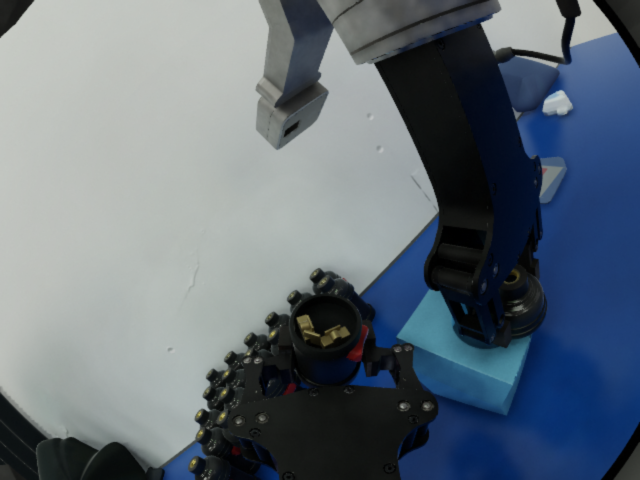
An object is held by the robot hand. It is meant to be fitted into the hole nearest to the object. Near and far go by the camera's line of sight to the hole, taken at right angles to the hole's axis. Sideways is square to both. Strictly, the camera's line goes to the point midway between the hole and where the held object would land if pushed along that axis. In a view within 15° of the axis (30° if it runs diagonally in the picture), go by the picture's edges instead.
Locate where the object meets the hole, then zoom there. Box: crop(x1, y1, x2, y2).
crop(390, 180, 610, 400)
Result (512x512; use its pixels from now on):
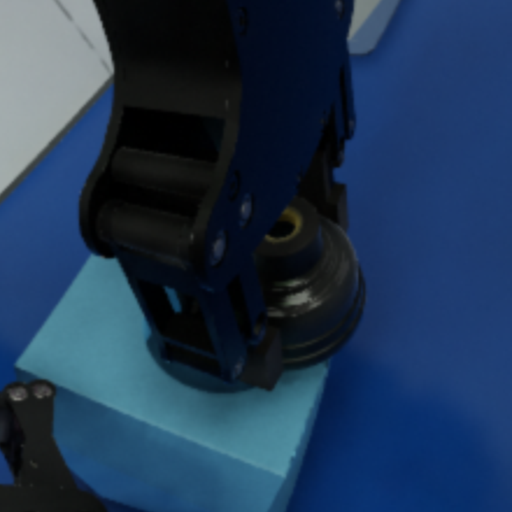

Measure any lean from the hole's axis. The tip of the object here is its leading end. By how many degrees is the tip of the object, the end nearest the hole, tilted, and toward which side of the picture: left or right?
14.0° to the right

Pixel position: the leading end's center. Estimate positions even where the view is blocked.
[290, 304]

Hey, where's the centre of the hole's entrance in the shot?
[221, 323]

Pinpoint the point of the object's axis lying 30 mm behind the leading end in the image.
[280, 227]

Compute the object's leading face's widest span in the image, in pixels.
152 px

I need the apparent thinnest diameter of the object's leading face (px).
125 px

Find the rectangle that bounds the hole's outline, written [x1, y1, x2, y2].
[143, 263, 299, 393]

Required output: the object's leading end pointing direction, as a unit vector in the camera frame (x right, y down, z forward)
[0.51, 0.74, 0.44]

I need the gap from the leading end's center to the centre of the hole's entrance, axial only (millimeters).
5.1 mm

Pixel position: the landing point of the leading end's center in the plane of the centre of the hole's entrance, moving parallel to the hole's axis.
[287, 316]

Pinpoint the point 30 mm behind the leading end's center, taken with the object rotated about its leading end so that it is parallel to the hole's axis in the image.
[311, 221]

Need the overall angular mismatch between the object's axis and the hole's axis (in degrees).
14.9°
